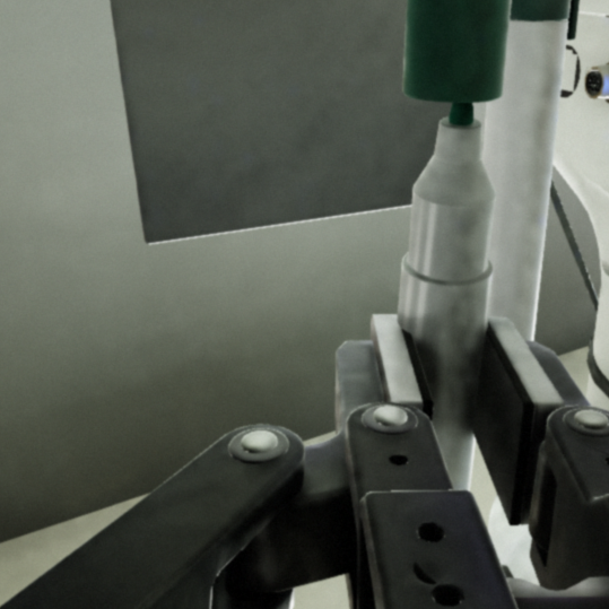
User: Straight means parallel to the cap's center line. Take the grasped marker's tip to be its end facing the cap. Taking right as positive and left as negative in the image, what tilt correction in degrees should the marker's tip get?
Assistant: -2°

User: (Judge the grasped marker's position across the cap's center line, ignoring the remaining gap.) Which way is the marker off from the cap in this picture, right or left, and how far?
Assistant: Right, 1.8 mm

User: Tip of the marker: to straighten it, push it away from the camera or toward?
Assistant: Away

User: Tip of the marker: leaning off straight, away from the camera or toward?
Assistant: Toward
